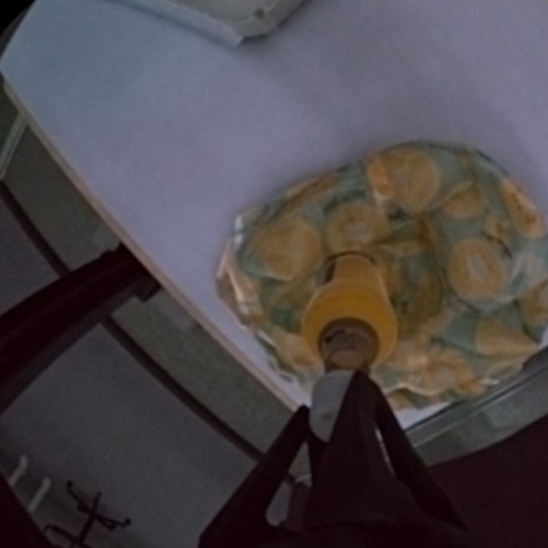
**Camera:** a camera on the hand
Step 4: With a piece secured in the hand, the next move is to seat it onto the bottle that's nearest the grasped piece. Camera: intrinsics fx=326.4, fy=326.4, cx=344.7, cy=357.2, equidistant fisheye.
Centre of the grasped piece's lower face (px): (345, 394)
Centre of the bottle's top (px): (347, 368)
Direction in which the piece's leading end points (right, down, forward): [0.03, -0.65, 0.76]
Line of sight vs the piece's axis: 47 deg
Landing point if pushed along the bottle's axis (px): (346, 368)

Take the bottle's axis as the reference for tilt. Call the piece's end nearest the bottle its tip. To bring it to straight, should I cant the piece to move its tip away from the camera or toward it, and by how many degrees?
Tip away from the camera, 8°

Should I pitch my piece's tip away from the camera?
Yes.
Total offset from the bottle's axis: 0.5 mm
